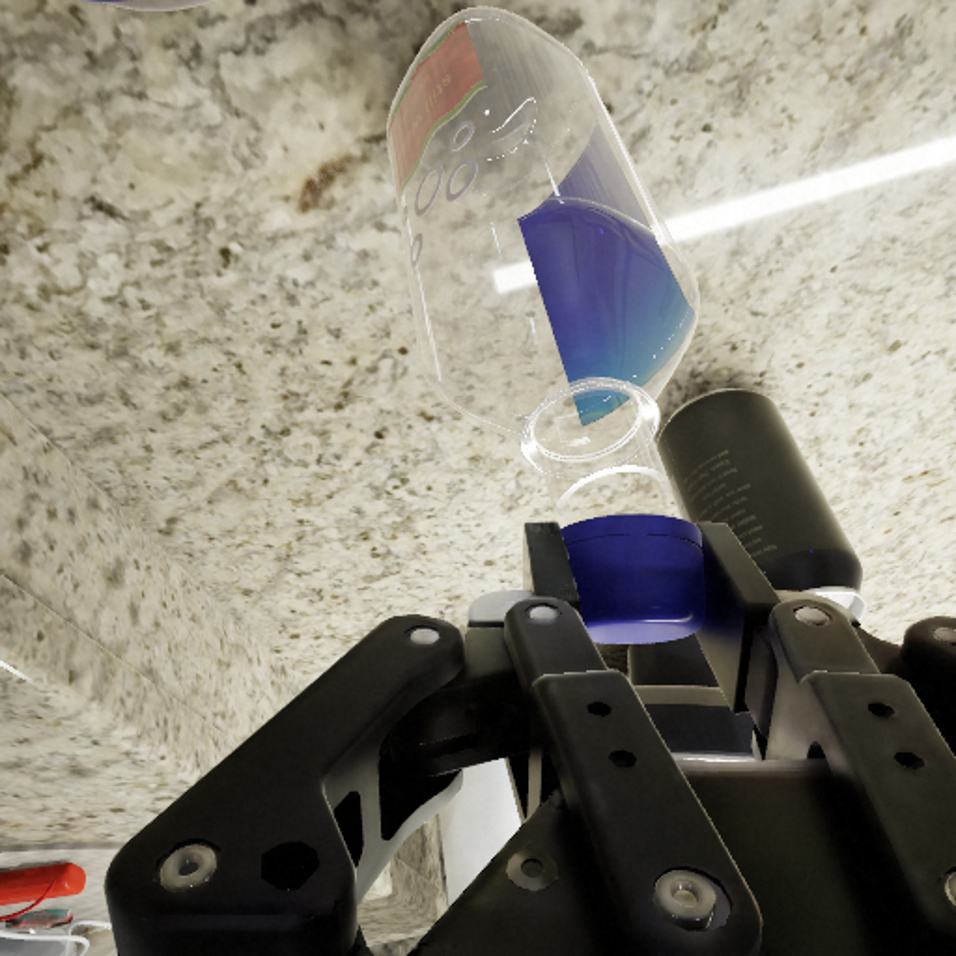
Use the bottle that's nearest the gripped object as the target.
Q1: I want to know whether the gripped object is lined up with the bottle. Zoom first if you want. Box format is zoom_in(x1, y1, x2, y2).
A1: zoom_in(500, 420, 740, 660)
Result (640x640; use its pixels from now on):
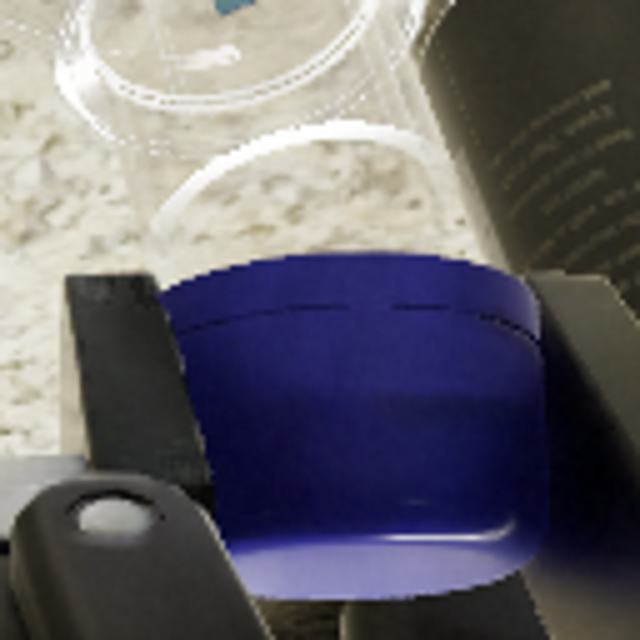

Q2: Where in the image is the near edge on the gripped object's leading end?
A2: (301, 251)

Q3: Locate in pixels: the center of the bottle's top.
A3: (301, 226)

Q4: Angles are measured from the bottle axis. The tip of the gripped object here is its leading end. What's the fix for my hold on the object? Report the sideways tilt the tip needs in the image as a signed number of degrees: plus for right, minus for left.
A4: -13°

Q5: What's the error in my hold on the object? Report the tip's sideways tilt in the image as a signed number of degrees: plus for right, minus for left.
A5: 13°

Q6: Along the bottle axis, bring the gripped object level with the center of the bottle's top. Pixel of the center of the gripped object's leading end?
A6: (306, 225)

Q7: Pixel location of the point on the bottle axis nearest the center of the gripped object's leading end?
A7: (329, 313)

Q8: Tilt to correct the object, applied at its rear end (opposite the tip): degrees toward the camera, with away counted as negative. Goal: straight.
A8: 15°

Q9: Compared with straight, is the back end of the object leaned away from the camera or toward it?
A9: Away from the camera

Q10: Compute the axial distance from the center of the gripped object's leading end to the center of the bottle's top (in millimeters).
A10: 8 mm

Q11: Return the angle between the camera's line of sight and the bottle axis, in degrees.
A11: 55°

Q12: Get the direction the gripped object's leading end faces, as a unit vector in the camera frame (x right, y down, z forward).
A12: [0.01, -0.93, 0.37]

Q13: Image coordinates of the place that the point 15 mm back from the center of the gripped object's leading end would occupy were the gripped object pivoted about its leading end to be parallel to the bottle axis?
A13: (388, 480)
